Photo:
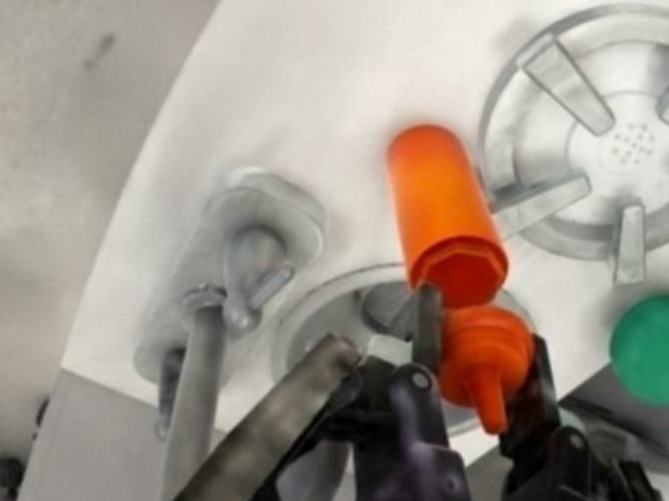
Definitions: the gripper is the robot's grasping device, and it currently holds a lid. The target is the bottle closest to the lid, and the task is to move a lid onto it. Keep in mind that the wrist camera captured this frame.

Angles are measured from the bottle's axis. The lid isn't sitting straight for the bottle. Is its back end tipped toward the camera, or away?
Toward
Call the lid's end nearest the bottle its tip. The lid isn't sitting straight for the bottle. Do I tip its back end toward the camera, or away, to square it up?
Away
